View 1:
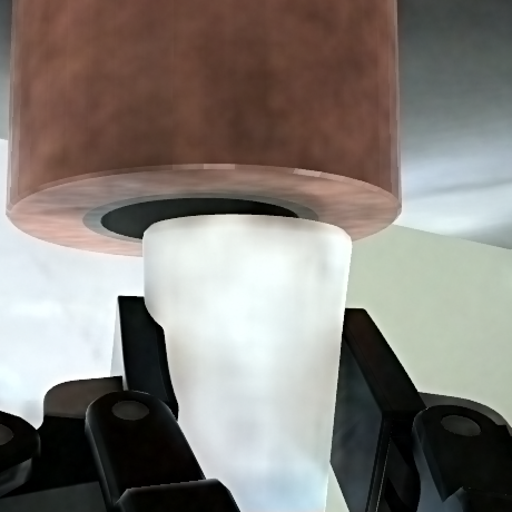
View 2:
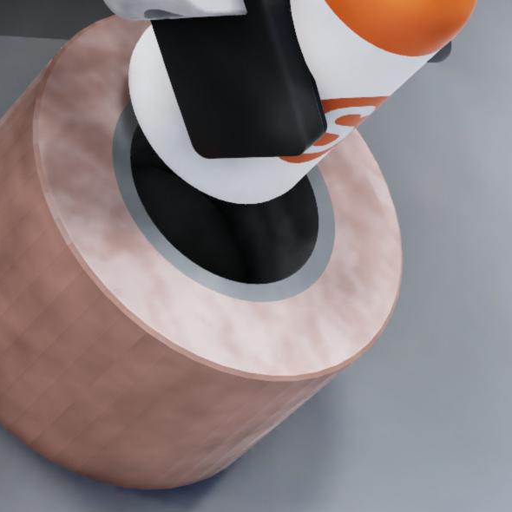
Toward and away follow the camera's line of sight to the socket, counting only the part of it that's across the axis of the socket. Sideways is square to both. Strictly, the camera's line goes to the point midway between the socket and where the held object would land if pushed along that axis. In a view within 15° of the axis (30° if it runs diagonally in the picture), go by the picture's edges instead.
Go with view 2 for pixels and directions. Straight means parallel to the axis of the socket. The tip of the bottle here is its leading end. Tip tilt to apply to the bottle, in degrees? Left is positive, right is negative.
-4.1°
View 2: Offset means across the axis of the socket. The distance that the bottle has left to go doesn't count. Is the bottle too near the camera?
No
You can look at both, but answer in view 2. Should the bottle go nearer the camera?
Yes
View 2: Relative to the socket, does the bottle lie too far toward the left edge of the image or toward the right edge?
It lies too far toward the left edge.
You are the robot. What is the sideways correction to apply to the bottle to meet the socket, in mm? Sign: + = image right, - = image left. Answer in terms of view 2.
+10 mm
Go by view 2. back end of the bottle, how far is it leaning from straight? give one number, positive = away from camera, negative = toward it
-1.9°
